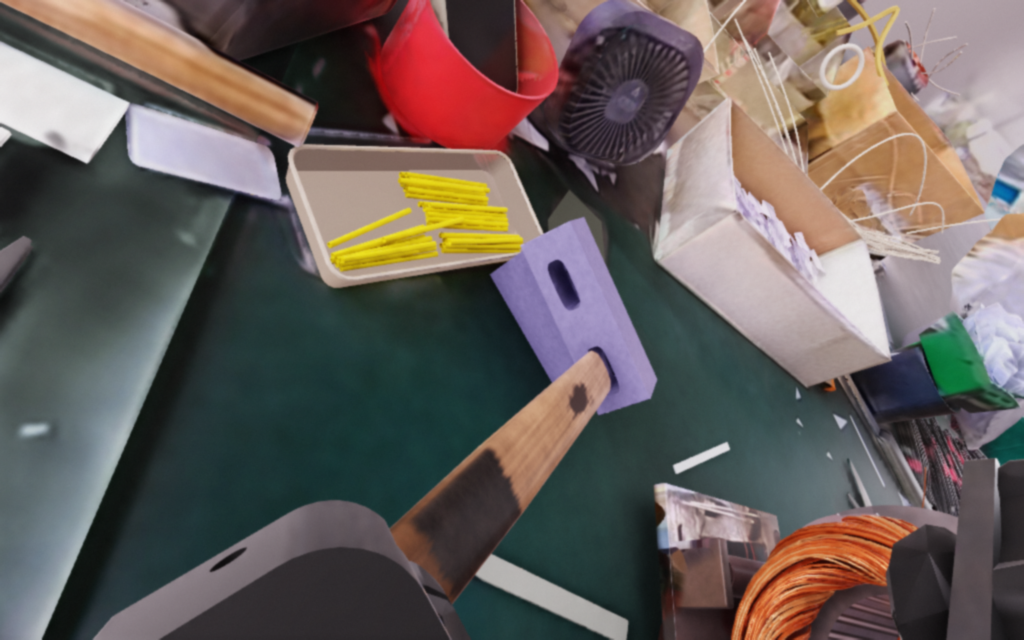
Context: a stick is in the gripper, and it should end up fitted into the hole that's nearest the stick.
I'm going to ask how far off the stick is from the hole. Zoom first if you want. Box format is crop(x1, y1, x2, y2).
crop(520, 290, 690, 460)
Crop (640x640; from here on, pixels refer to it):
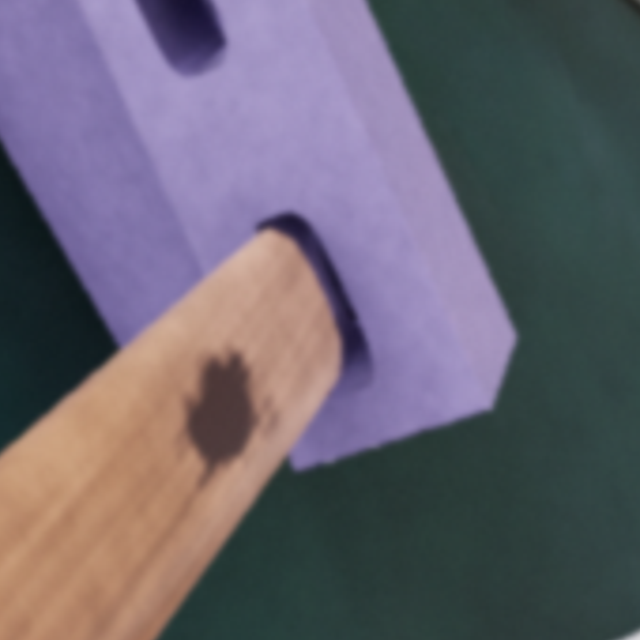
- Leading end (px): [315, 288]
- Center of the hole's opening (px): [313, 305]
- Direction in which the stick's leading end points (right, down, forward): [0.47, -0.30, 0.83]
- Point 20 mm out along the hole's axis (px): [282, 354]
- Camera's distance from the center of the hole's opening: 29.7 cm
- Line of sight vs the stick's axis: 29.6 degrees
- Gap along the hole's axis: 10 mm
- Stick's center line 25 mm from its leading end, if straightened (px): [274, 351]
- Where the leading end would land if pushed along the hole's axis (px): [329, 265]

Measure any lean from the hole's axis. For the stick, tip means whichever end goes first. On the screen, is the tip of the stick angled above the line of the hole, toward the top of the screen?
Yes

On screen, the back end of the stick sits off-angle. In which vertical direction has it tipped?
Down

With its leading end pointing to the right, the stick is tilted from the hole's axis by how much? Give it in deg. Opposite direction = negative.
7.8

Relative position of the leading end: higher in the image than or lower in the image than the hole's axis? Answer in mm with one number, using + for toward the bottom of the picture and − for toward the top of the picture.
-6

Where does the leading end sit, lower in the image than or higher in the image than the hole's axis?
Higher
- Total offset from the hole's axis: 6 mm
